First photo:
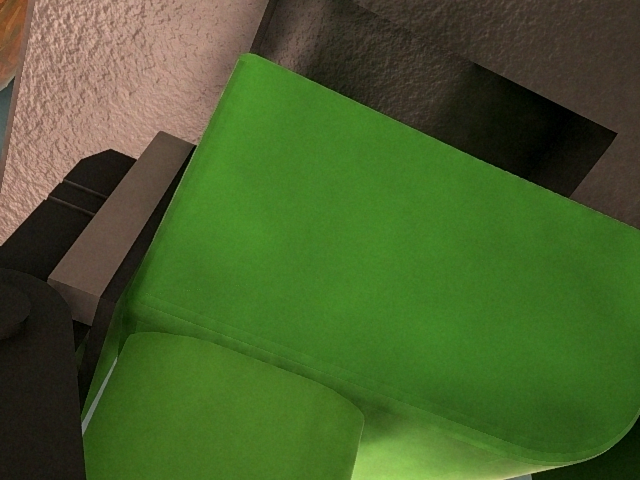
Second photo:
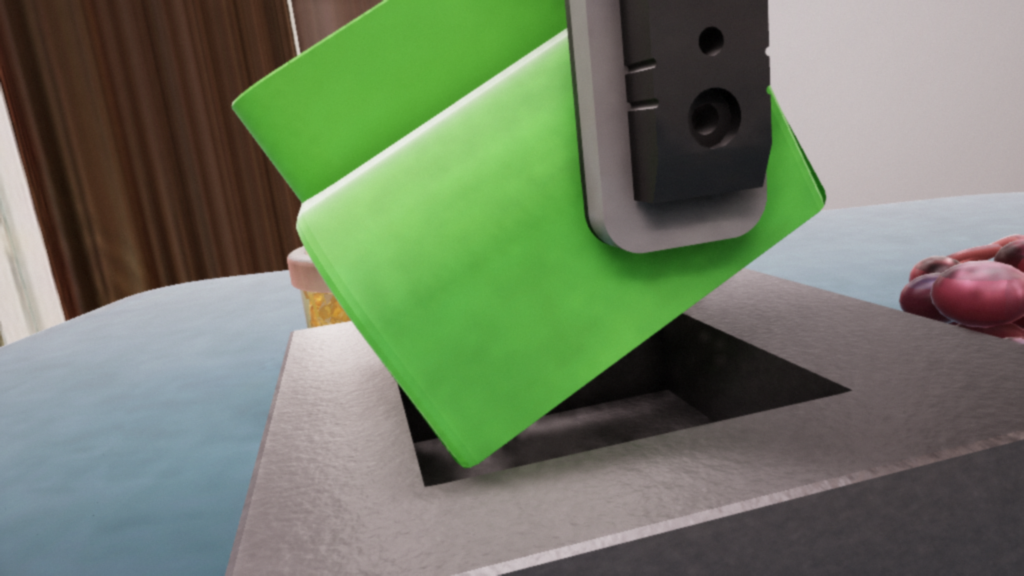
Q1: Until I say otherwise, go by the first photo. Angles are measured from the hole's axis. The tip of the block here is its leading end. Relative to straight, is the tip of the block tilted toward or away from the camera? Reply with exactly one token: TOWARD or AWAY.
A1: TOWARD

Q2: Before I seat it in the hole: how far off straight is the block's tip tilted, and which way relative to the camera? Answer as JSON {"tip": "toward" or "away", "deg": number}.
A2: {"tip": "toward", "deg": 25}

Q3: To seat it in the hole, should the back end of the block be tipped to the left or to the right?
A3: right

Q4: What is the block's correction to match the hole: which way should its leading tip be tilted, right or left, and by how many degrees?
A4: Left, 8 degrees

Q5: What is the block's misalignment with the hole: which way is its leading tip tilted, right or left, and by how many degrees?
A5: Right, 8 degrees

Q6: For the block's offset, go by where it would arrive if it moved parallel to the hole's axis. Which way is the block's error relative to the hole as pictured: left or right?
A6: Right

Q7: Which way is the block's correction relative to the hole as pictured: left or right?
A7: Left
